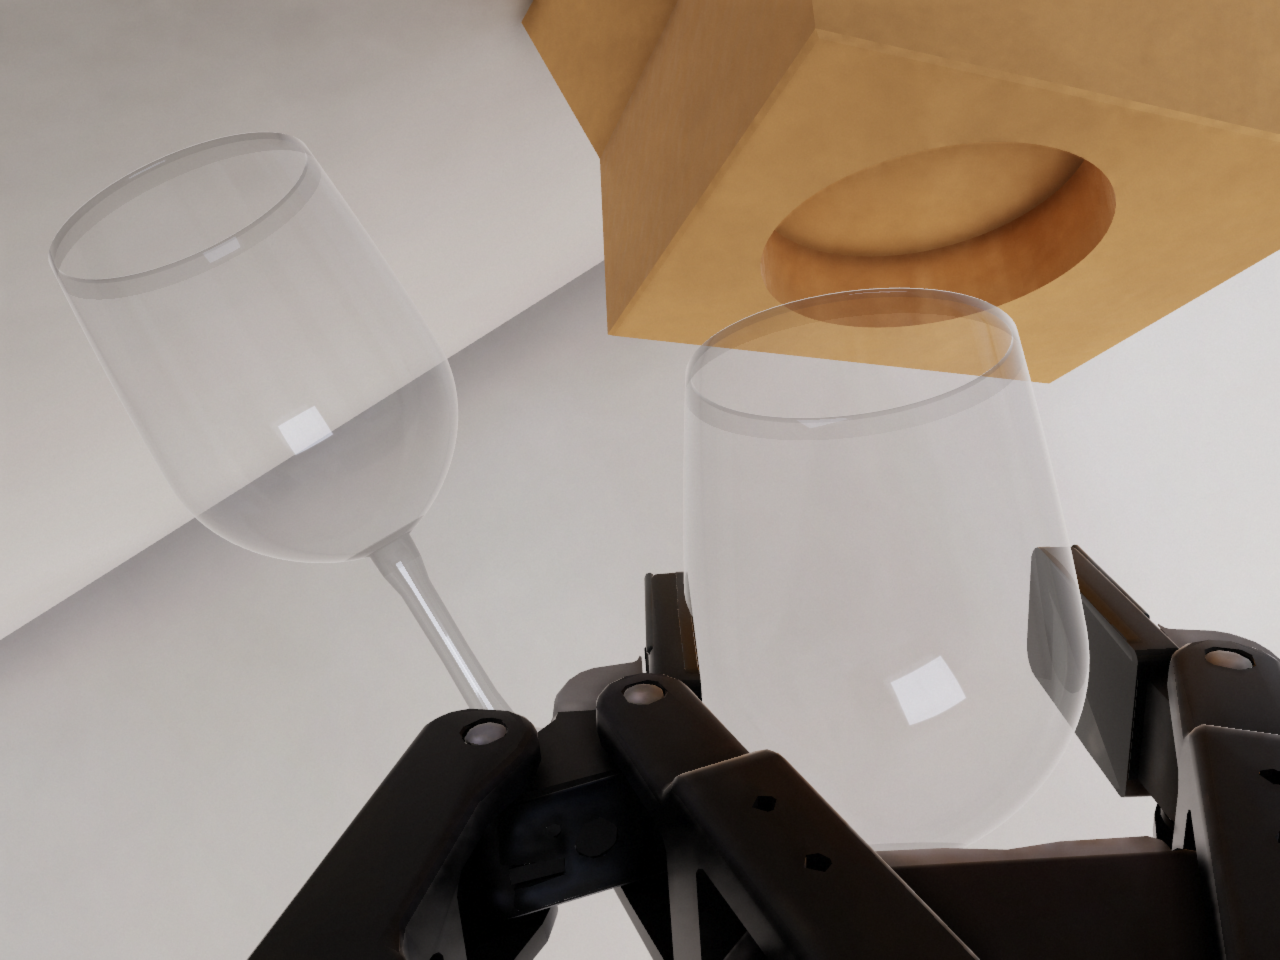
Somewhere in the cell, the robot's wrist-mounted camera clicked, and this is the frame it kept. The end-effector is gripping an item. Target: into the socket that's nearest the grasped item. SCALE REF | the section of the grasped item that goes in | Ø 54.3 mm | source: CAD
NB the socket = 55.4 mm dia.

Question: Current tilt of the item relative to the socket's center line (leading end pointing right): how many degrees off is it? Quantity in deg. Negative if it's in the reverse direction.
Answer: 1
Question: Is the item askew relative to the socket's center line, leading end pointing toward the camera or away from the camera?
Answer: Toward
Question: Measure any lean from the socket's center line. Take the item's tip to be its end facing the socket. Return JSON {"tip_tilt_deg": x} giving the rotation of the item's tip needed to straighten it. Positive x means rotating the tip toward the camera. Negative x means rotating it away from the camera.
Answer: {"tip_tilt_deg": -2}
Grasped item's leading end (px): (846, 361)
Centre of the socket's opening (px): (931, 249)
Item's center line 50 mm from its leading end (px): (882, 677)
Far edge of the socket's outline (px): (934, 322)
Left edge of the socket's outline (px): (762, 280)
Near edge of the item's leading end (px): (828, 291)
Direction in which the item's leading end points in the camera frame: [-0.05, -0.96, 0.29]
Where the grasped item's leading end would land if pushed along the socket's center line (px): (834, 265)
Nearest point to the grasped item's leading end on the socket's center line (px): (946, 347)
